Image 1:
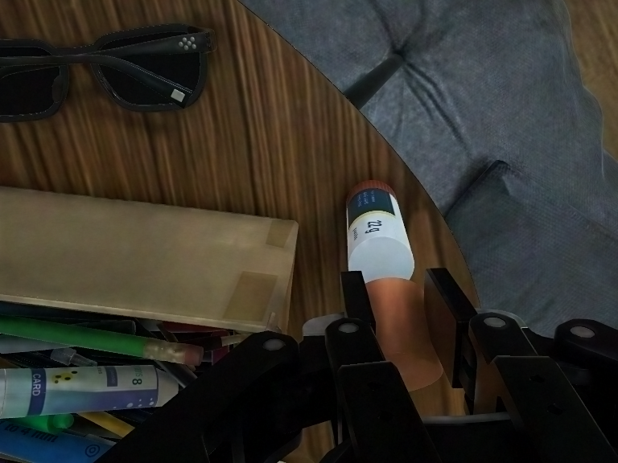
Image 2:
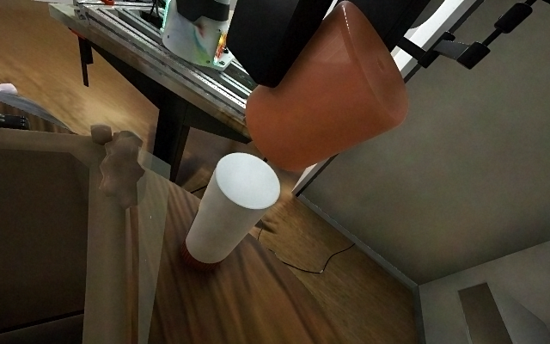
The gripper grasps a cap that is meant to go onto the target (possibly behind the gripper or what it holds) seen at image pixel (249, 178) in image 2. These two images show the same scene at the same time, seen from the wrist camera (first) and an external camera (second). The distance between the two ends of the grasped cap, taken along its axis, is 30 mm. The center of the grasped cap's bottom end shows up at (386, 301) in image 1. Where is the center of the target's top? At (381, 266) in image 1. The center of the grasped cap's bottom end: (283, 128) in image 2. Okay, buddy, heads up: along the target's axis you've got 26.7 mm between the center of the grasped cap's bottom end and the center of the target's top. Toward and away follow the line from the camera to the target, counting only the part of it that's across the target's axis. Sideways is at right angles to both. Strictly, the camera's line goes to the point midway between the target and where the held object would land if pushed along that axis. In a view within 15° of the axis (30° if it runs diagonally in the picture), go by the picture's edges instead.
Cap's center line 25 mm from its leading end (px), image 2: (359, 79)
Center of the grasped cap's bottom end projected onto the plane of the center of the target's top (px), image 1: (381, 267)

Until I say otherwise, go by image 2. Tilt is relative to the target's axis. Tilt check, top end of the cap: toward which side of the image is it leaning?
Right
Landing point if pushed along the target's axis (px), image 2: (250, 179)

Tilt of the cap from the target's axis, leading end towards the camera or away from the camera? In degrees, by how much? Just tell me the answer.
Away, 11.4 degrees

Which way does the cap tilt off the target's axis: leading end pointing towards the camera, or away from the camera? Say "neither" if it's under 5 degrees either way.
Away
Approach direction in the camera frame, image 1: [0.06, -0.40, 0.91]
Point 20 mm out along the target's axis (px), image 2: (273, 142)
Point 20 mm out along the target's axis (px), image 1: (384, 291)
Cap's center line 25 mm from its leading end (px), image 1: (396, 362)

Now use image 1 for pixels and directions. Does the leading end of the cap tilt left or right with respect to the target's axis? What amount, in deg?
Left, 0.8 degrees
